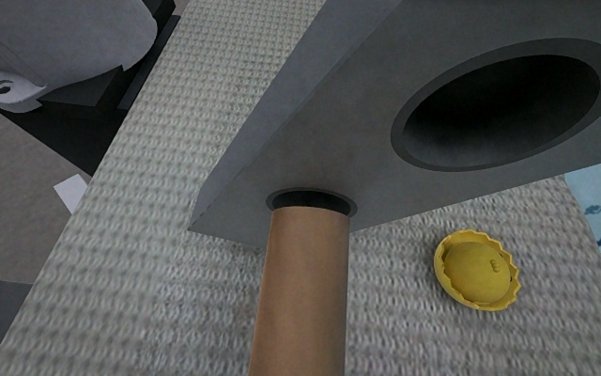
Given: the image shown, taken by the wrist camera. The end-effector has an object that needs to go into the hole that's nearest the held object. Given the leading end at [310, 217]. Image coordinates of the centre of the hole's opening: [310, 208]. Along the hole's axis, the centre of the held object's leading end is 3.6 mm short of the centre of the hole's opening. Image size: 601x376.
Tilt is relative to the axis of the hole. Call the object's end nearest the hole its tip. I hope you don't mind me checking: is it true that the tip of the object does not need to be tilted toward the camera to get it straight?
Yes
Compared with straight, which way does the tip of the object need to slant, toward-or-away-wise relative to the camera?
Away from the camera
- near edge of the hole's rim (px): [312, 190]
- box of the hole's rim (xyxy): [272, 190, 350, 221]
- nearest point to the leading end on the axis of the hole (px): [310, 217]
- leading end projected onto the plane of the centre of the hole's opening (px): [311, 208]
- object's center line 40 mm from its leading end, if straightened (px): [299, 348]
